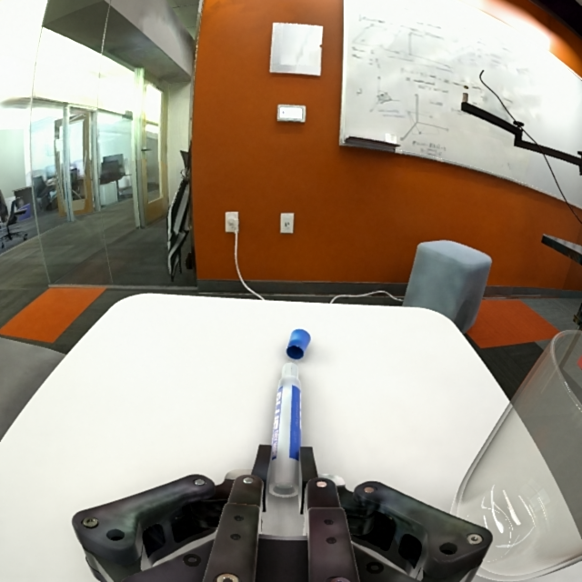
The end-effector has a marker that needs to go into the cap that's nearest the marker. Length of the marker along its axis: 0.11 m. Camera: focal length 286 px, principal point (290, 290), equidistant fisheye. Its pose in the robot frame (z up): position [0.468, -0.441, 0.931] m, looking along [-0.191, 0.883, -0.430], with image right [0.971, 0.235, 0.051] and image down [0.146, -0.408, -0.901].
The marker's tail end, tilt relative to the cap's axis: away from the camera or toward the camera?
Toward
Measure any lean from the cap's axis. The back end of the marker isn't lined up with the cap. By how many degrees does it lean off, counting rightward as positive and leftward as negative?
+10°
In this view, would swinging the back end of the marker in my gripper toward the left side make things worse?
No
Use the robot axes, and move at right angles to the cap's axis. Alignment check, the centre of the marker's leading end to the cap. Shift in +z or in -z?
+z
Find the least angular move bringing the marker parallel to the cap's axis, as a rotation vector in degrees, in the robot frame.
[5, 0, -12]
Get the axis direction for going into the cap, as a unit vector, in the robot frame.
[0.00, 1.00, 0.00]
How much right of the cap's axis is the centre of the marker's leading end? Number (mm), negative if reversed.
1.2
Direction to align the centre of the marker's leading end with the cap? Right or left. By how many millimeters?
Left, 1.2 mm
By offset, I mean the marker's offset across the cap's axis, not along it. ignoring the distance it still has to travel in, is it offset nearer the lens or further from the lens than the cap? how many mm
further from the lens, 3.7 mm
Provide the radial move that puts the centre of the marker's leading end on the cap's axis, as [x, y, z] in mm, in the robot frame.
[-0.4, 0.0, 3.9]
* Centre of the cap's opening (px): (294, 352)
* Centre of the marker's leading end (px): (290, 368)
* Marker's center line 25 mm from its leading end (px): (289, 388)
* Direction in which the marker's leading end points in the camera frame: [0.03, -0.36, 0.93]
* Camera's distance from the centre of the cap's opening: 24.4 cm
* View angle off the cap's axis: 39°
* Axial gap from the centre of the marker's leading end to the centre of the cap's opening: 17.1 mm
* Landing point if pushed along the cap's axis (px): (295, 356)
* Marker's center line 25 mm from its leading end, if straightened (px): (282, 389)
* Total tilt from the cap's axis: 13°
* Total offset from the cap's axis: 3.9 mm
